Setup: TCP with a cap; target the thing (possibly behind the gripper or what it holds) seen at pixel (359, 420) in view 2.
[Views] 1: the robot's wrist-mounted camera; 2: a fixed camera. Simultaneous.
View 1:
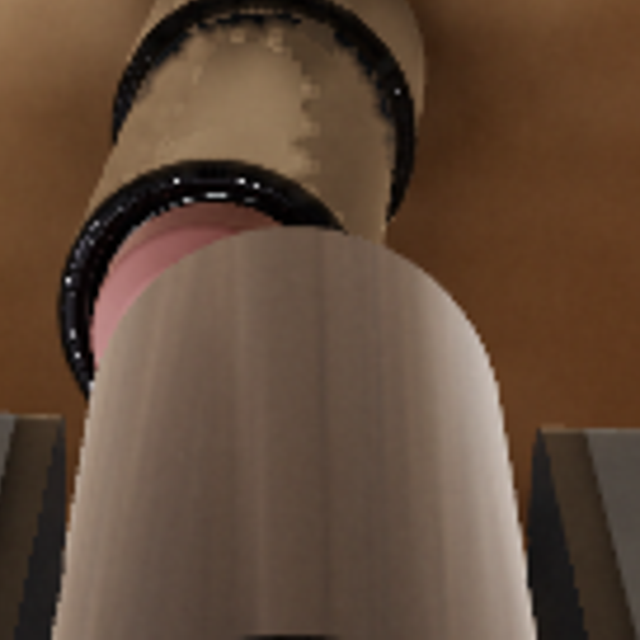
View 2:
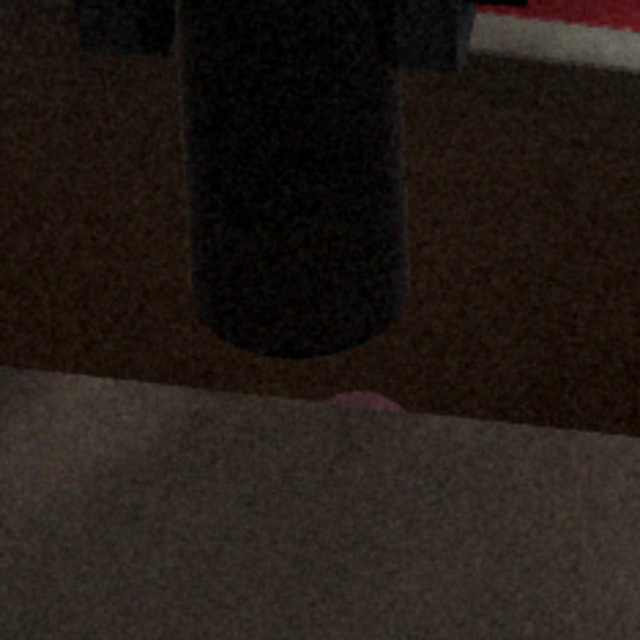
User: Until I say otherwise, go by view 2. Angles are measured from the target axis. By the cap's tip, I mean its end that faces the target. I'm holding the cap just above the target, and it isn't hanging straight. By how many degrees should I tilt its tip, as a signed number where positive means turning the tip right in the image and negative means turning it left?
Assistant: -3°
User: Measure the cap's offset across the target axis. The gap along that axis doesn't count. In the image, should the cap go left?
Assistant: No
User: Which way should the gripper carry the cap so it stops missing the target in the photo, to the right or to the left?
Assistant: It should carry it to the right.
